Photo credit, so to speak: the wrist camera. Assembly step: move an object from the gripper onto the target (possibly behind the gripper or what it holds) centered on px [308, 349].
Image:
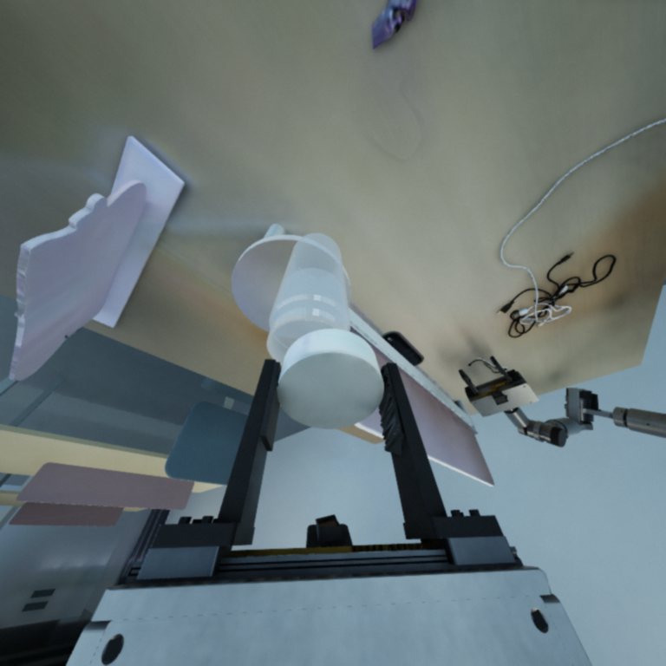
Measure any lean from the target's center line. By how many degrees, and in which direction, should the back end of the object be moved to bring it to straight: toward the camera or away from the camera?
15°, away from the camera

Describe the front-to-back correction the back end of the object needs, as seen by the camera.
Leaning away from the camera

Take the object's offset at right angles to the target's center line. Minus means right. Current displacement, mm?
-17.3 mm

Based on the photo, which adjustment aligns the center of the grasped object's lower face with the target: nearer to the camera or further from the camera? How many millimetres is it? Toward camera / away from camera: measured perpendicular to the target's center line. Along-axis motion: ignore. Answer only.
Nearer, 1.7 mm

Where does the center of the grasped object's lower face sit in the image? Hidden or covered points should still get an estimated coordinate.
(330, 368)

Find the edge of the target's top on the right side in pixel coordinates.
(348, 350)

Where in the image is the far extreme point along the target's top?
(308, 372)

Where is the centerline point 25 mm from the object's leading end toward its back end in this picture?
(331, 394)

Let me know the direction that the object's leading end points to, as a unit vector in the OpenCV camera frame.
[-0.04, -0.50, 0.86]

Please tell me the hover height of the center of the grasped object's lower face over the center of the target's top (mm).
17.2 mm

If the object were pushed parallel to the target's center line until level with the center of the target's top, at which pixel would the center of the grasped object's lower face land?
(329, 351)

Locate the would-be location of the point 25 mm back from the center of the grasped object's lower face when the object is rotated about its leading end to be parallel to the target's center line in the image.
(330, 400)
